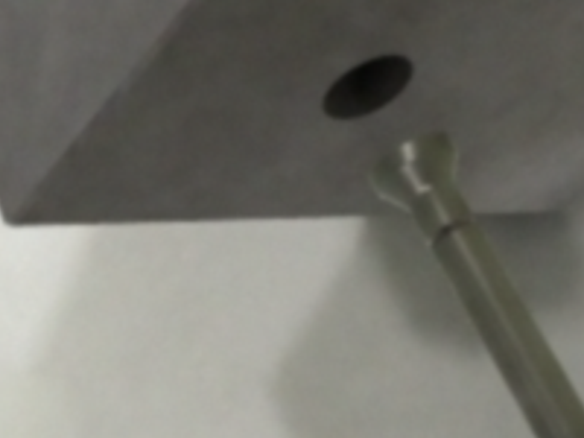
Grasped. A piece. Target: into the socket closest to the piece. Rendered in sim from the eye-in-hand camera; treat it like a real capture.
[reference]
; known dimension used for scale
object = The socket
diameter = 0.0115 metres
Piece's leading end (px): x=407, y=153
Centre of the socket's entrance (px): x=368, y=88
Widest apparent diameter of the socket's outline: 100 px
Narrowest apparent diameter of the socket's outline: 48 px
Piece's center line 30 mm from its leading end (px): x=543, y=392
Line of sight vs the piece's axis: 73°
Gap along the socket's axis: 9.7 mm
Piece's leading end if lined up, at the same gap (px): x=407, y=153
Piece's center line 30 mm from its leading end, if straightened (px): x=544, y=388
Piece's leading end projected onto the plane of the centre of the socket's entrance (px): x=369, y=88

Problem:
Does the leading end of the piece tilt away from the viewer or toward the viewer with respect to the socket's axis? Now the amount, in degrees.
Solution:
Toward, 7°
